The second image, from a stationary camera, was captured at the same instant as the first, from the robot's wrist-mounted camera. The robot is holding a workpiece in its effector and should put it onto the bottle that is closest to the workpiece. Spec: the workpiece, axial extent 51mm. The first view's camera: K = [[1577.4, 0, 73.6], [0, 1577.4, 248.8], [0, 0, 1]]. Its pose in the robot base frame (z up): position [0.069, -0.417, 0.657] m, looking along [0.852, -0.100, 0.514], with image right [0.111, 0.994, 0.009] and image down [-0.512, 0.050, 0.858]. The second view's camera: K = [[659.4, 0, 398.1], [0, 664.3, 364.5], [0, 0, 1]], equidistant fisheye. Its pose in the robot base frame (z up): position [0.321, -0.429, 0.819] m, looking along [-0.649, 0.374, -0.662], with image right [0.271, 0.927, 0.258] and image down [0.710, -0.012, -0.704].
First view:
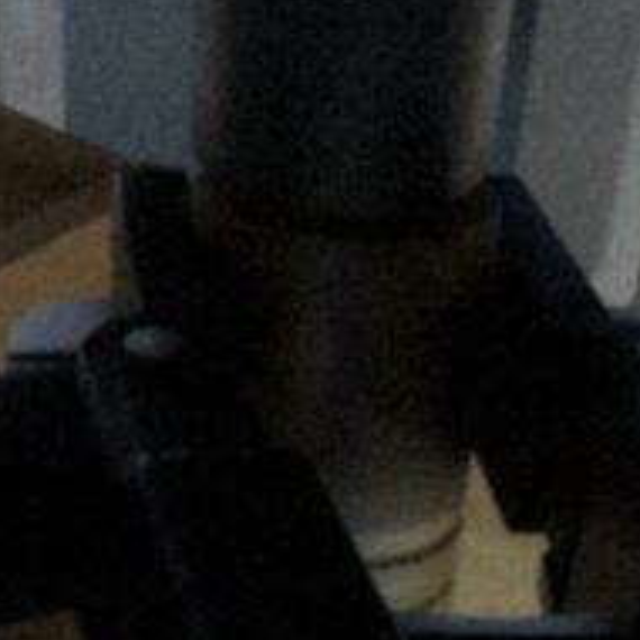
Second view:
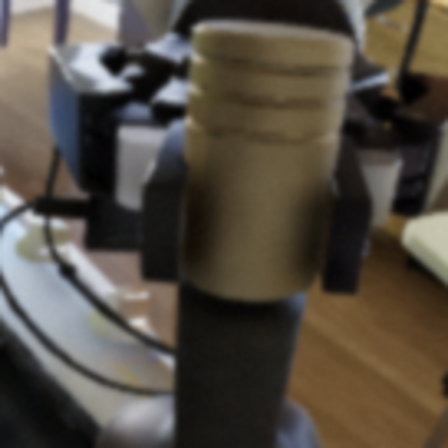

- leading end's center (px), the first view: (345, 188)
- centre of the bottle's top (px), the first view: (339, 144)
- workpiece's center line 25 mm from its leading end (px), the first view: (321, 418)
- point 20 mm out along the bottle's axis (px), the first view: (324, 316)
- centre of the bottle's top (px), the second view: (243, 287)
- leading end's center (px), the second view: (249, 269)
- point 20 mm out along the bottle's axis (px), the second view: (254, 209)
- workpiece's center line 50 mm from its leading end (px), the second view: (274, 34)
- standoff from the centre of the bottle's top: 4.7 mm
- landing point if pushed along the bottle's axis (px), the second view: (246, 285)
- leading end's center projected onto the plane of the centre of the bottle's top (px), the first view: (348, 146)
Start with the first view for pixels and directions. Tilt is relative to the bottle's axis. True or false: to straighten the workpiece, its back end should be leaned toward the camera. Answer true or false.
false
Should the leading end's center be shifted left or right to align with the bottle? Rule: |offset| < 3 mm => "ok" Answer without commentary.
ok
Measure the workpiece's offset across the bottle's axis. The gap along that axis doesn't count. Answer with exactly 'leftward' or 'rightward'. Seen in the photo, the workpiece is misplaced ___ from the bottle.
rightward
